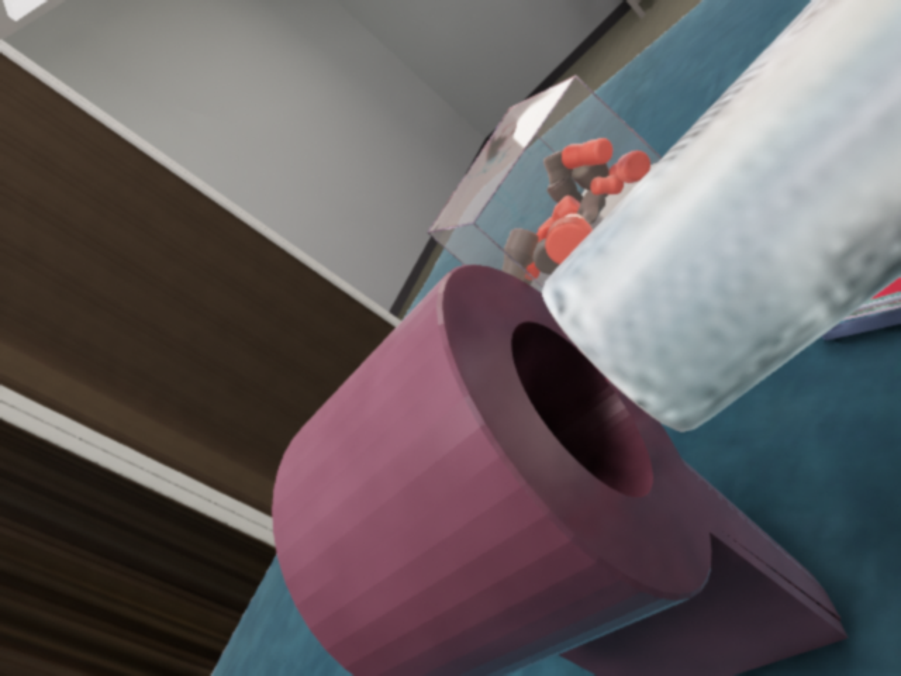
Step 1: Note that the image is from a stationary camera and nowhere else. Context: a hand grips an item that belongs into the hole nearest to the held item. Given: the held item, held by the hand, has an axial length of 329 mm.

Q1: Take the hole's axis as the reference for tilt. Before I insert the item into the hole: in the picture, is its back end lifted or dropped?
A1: Lifted

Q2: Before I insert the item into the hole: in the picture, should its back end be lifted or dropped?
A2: Dropped

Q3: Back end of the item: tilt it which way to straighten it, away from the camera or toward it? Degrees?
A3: Toward the camera, 7°

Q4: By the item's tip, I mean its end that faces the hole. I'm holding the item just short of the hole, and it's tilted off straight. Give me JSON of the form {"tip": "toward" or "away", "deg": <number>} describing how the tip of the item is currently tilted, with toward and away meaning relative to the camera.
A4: {"tip": "toward", "deg": 7}

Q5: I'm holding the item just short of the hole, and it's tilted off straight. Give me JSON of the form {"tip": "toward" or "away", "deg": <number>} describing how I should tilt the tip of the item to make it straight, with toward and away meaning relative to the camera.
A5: {"tip": "away", "deg": 7}

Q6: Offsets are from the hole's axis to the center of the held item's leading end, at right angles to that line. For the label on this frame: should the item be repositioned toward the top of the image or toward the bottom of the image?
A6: Bottom

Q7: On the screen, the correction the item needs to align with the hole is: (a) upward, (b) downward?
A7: (b) downward

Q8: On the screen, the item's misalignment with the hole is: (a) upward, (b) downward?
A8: (a) upward

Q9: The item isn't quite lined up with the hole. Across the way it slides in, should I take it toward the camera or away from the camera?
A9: away

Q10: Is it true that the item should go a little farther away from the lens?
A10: Yes
